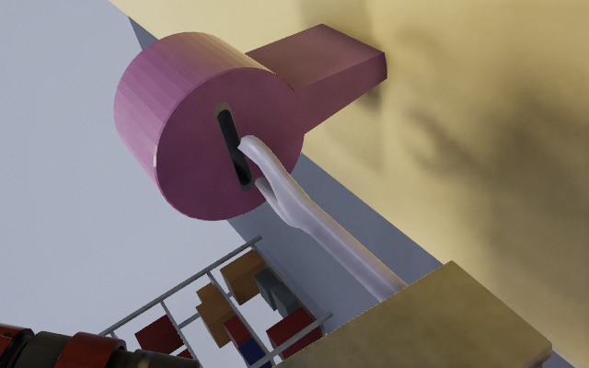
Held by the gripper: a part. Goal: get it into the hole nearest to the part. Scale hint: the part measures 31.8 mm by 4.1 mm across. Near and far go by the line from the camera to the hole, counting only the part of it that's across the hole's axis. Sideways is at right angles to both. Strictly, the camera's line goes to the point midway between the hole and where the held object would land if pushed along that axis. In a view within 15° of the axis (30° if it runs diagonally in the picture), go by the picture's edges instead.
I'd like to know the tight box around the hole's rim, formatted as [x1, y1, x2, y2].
[217, 109, 251, 185]

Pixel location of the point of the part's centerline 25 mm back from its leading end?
[287, 195]

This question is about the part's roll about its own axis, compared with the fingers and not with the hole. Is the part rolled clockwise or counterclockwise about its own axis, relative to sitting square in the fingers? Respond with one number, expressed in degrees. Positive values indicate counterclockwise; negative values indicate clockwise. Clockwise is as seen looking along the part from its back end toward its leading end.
2

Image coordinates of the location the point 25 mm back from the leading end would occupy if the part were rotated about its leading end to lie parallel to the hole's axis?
[291, 199]

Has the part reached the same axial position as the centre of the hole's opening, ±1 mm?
no

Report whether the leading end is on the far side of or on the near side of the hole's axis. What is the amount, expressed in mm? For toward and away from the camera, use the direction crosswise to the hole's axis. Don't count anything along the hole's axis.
4 mm to the near side

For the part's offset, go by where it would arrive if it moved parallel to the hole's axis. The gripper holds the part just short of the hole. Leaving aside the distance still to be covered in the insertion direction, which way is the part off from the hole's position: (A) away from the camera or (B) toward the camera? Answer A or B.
B

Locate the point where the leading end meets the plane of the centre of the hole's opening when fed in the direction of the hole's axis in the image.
[228, 142]

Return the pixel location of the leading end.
[249, 161]

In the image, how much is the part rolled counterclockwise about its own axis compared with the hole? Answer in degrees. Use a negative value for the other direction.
4

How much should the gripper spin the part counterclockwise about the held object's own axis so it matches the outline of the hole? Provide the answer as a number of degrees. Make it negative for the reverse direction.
-4

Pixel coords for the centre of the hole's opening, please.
[235, 149]

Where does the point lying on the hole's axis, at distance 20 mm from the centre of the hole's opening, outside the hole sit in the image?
[264, 176]

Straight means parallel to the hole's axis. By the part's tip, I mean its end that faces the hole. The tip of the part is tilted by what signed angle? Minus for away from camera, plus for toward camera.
-5°

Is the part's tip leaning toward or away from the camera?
It's leaning away from the camera.
